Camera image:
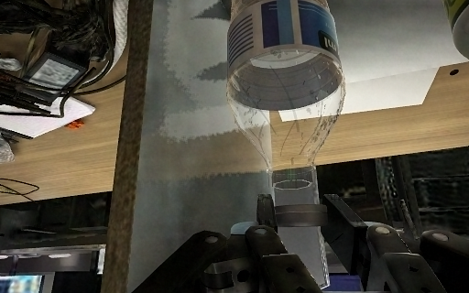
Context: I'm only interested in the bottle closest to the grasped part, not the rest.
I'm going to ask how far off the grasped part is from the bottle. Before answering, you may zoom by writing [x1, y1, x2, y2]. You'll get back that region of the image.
[260, 130, 360, 230]
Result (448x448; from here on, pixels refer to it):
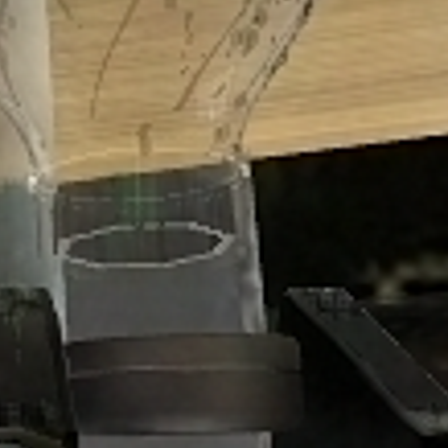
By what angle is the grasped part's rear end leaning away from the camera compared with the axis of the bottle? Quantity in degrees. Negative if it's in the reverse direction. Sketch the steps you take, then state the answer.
If it were straight, the grasped part would be seen about 80° from end-on
It's seen about 86° from end-on
Its rear end leans 86 - 80 = 6° farther from the camera, so its leading end points closer to the camera
Answer: 6
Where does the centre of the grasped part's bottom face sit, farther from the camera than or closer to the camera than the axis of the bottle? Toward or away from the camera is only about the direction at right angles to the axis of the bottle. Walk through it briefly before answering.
Leading end at (173, 343), bottle at (142, 247)
Gap along the axis ≈ 11.9 mm
Pushed straight on, it lands at (164, 237)
Its miss has a component of 8.6 px closer to the camera
Scale that way ≈ 2.18 px/mm
Offset = 8.6 / 2.18 = 3.9 mm
Answer: Closer
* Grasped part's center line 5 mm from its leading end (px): (176, 389)
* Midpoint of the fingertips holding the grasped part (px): (160, 364)
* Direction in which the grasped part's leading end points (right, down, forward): [-0.02, -0.97, 0.25]
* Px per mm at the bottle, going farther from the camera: 2.1
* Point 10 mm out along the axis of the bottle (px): (150, 333)
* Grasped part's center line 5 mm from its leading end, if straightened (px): (177, 389)
